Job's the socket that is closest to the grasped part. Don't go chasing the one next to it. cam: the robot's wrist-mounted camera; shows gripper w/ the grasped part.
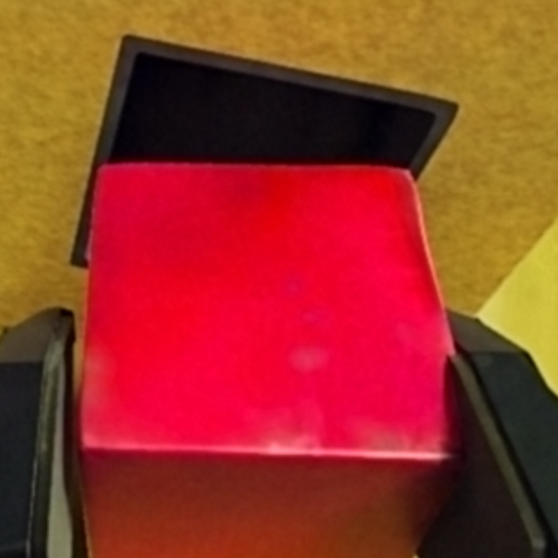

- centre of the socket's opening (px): (244, 194)
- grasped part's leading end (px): (241, 263)
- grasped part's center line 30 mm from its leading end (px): (250, 459)
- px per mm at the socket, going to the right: 7.1
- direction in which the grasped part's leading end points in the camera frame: [0.05, -0.81, 0.58]
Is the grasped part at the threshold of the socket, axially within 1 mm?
no
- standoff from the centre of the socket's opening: 9.7 mm
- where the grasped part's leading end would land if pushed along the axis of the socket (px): (240, 212)
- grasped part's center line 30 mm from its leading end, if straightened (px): (244, 455)
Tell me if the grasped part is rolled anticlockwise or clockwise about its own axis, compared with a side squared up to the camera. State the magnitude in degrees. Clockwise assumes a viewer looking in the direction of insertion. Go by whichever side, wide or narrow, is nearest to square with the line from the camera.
clockwise, 7 degrees
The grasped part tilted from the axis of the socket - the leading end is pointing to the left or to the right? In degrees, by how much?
left, 1 degree
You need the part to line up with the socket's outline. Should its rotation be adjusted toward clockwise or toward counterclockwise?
It should be adjusted toward clockwise.
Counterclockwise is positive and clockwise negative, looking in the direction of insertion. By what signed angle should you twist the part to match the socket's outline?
-12°
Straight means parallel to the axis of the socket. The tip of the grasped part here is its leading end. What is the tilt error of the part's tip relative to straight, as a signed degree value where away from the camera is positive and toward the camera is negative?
-2°
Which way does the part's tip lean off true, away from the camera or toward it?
Toward
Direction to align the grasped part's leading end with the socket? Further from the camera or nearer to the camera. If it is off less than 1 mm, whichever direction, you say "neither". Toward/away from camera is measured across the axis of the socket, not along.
nearer
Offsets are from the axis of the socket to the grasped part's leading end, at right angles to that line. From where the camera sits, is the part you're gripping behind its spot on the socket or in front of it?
Behind
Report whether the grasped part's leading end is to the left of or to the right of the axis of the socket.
left
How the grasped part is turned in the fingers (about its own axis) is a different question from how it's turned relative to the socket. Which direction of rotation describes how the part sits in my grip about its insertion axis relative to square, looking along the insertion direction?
Clockwise
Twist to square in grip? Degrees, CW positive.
-2°
